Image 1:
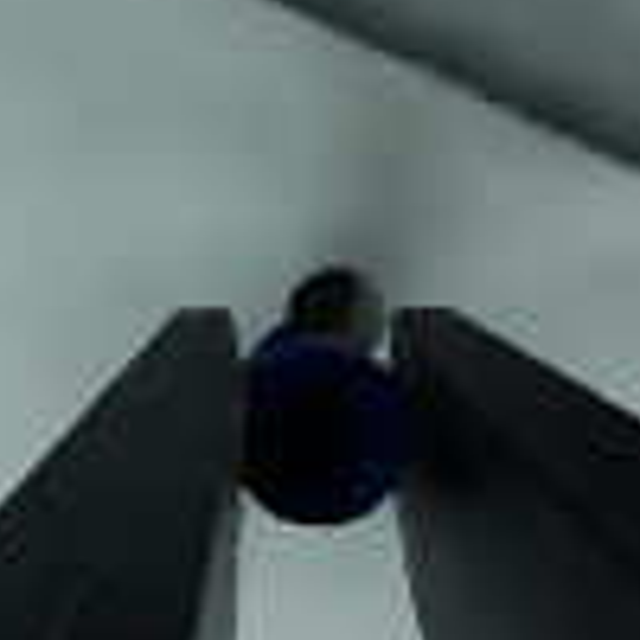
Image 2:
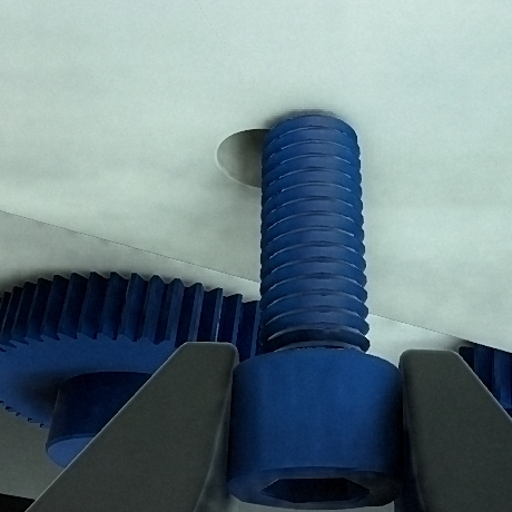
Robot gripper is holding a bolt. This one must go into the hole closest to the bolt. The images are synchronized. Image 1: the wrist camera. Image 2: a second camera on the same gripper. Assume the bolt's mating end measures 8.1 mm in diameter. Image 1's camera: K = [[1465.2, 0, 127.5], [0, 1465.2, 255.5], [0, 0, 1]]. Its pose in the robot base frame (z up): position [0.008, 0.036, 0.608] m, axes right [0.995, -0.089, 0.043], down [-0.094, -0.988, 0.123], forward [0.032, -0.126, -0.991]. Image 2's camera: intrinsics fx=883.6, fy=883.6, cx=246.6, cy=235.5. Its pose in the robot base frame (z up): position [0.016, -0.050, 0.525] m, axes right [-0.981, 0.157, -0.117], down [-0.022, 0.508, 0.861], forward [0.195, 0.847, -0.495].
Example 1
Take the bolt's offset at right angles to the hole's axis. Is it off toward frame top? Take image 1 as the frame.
No
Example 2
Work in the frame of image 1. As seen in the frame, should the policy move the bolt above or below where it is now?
Above
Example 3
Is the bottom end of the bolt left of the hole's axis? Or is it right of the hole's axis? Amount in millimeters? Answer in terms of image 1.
3.8 mm left
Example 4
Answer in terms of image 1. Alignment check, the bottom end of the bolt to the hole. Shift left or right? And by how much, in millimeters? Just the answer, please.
3.8 mm right
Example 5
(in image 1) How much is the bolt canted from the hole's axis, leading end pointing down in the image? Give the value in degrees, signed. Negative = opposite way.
1
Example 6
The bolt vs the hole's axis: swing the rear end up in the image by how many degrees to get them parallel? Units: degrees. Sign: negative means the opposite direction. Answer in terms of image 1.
-1
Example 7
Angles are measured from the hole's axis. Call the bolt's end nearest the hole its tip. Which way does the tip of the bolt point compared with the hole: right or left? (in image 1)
Right
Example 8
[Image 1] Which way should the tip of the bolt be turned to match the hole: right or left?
Left
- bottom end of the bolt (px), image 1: (295,368)
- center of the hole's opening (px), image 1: (337,318)
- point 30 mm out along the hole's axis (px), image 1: (418,391)
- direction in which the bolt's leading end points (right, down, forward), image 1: [0.05, -0.10, 0.99]
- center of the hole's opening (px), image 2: (268,161)
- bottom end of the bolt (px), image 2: (310,144)
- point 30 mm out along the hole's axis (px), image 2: (223,506)
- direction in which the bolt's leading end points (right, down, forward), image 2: [0.02, -0.88, 0.48]
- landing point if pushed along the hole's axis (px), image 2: (311,134)
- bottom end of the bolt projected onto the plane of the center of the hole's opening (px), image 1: (293,366)
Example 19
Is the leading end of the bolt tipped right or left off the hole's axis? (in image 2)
left
